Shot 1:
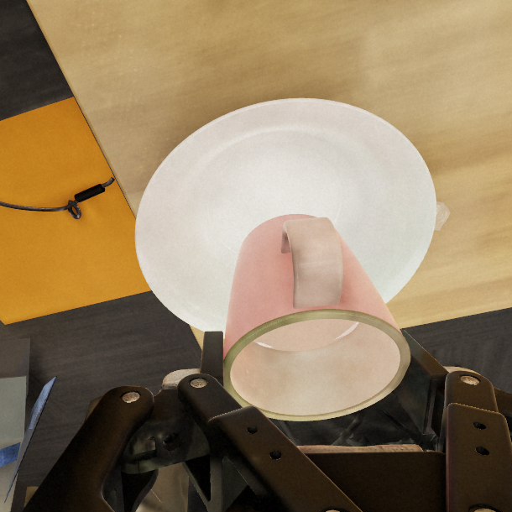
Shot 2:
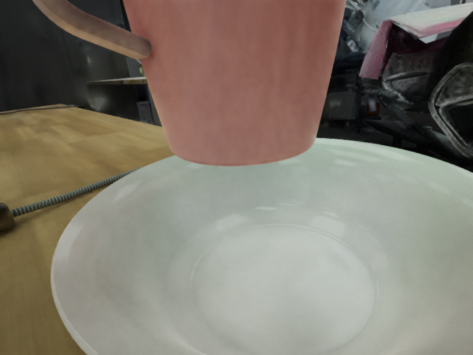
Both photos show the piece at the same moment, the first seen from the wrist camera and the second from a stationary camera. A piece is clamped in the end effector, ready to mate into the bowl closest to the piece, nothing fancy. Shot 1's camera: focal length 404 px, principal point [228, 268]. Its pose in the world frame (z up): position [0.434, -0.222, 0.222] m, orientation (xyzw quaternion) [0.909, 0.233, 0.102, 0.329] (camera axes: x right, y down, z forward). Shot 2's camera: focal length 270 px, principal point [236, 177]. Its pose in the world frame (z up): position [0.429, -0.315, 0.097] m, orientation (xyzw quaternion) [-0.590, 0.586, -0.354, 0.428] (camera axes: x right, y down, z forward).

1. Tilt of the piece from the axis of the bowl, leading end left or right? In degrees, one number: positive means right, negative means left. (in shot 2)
-2
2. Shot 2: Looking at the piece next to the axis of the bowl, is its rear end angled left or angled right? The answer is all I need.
right
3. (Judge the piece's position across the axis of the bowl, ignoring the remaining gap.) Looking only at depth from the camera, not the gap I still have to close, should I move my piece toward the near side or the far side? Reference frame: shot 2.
Toward the far side.
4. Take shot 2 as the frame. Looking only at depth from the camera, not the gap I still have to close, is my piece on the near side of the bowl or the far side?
It's on the near side.
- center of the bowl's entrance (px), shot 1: [283, 251]
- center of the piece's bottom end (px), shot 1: [290, 255]
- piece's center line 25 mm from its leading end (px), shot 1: [297, 292]
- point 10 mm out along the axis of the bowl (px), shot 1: [286, 262]
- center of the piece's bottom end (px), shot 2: [242, 143]
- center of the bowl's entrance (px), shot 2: [275, 188]
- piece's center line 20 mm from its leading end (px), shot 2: [239, 83]
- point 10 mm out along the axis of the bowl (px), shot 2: [275, 165]
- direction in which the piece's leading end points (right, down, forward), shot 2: [0.05, 0.92, 0.39]
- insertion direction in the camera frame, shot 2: [0.08, 0.92, 0.38]
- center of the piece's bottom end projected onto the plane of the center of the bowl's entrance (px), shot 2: [246, 198]
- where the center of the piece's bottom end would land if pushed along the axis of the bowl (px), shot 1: [283, 229]
